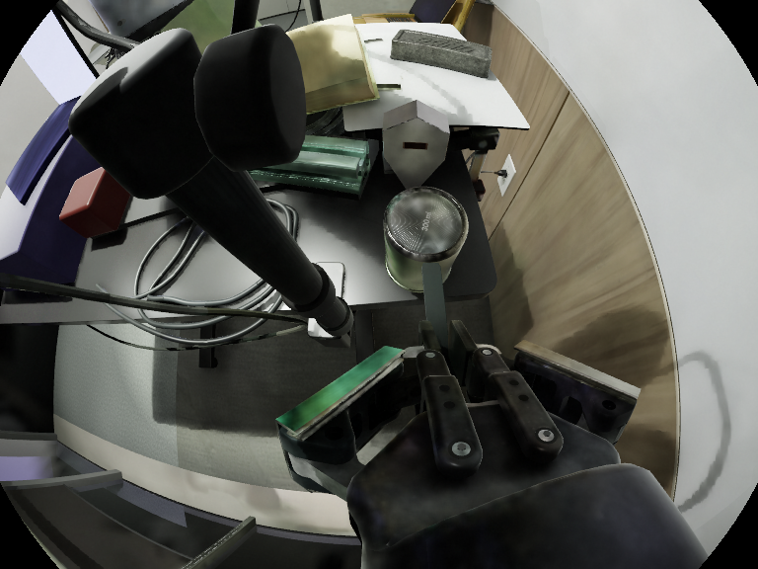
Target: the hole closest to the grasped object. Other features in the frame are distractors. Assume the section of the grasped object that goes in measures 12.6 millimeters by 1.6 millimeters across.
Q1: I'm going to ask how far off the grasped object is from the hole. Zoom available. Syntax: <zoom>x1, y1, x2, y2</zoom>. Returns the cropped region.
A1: <zoom>280, 110, 520, 350</zoom>
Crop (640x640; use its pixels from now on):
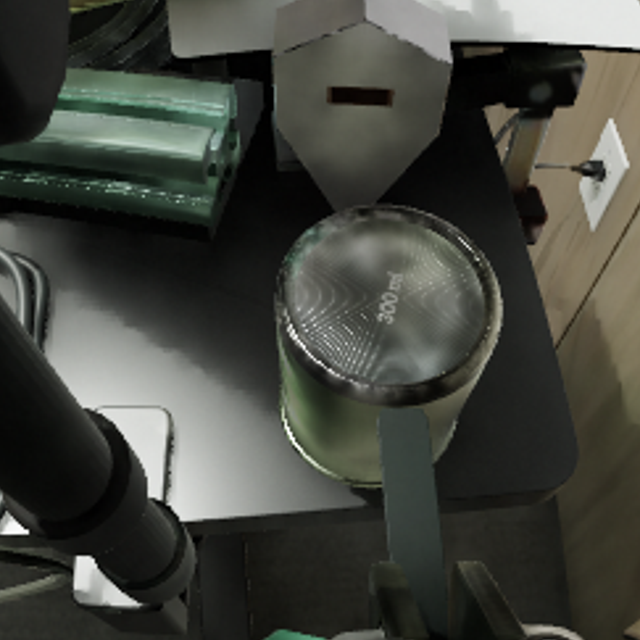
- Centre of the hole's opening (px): x=360, y=96
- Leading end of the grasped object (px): x=401, y=408
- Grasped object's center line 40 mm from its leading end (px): x=416, y=573
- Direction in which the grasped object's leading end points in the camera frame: [-0.03, -0.95, 0.31]
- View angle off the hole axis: 43 degrees
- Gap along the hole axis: 106.7 mm
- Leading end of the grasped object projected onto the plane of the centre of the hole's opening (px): x=391, y=96
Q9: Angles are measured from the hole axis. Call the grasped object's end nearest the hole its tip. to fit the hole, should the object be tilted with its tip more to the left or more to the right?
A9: right
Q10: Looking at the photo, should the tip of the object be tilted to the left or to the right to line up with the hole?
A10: To the right.
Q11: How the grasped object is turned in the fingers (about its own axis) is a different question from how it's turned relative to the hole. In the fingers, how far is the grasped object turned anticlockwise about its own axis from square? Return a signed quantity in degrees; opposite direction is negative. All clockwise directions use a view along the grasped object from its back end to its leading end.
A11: -1
